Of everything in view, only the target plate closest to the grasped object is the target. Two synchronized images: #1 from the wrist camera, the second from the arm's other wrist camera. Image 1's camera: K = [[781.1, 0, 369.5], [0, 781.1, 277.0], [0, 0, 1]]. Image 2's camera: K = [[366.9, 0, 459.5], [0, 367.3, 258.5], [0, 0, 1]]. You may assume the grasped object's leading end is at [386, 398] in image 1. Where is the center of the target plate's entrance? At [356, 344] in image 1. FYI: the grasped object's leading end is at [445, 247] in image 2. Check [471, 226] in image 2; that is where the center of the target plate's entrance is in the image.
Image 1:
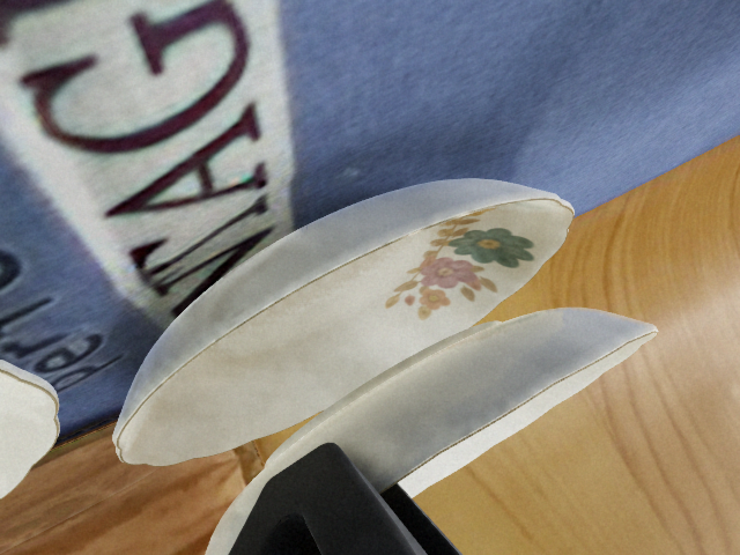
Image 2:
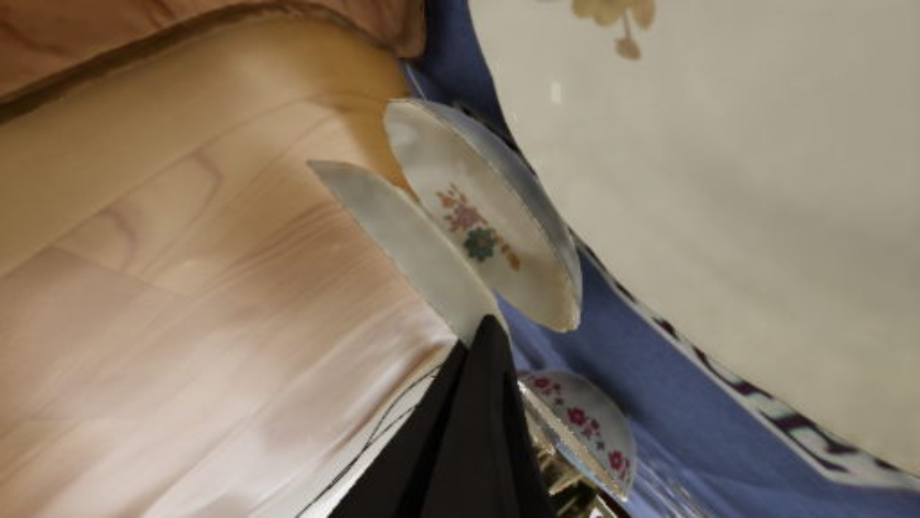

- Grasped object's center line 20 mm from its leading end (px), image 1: [434, 476]
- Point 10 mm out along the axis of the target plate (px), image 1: [377, 382]
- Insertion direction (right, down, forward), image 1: [-0.47, -0.83, 0.29]
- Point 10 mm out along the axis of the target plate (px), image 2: [453, 241]
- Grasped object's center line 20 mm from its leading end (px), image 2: [407, 279]
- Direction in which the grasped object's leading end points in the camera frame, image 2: [0.75, -0.65, 0.14]
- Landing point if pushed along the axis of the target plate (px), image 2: [470, 226]
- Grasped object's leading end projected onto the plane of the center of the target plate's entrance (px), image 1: [358, 344]

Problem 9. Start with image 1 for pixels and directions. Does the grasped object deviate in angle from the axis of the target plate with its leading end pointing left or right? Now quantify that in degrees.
Left, 3 degrees

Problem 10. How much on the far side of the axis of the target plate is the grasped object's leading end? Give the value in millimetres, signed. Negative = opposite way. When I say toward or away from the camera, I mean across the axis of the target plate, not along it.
0.7
